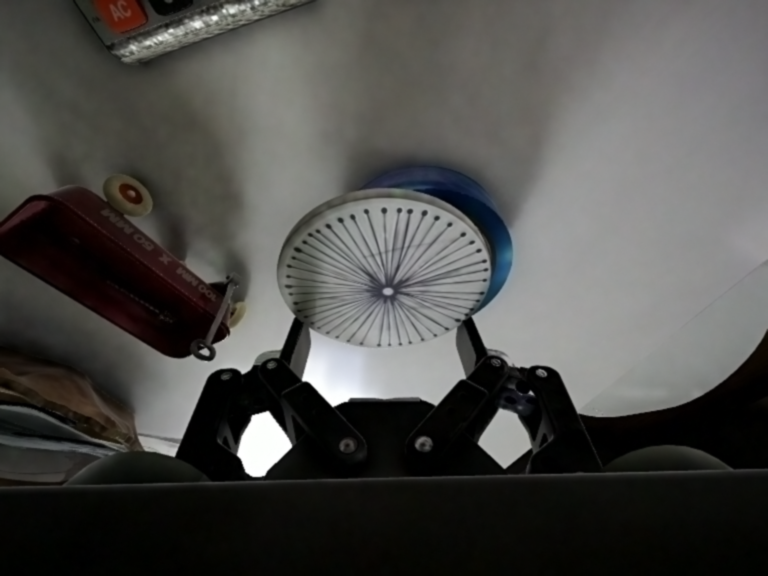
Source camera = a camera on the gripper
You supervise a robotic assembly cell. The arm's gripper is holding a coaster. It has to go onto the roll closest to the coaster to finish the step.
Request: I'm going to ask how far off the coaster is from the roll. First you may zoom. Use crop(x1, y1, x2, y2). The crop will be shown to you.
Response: crop(190, 50, 650, 510)
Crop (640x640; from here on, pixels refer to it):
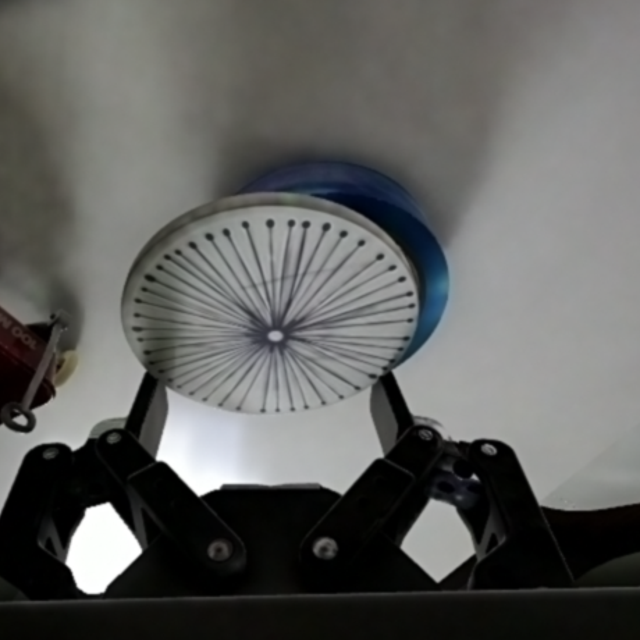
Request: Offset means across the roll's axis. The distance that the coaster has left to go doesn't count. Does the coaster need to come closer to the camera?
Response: No.
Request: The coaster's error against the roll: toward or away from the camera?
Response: Toward
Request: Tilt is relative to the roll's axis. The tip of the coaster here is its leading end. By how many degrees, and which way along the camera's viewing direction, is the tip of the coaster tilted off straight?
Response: 4° toward the camera
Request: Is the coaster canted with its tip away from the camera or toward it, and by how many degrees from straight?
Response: Tip toward the camera, 4°
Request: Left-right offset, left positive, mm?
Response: 18.9 mm
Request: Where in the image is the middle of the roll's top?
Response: [320, 309]
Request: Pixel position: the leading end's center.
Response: [270, 317]
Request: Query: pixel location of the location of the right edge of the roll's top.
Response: [449, 297]
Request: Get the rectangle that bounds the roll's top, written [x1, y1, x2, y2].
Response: [194, 192, 450, 391]
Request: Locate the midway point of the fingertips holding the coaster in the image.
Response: [269, 369]
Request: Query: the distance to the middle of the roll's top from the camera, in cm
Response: 18.9 cm
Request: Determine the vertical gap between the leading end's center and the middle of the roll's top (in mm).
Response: 10.3 mm
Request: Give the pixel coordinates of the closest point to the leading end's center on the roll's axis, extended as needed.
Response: [323, 327]
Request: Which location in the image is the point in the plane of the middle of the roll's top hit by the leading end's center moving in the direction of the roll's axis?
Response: [269, 299]
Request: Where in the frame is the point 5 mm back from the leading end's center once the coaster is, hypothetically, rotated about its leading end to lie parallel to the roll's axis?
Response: [270, 326]
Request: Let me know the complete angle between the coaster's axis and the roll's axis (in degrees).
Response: 4°
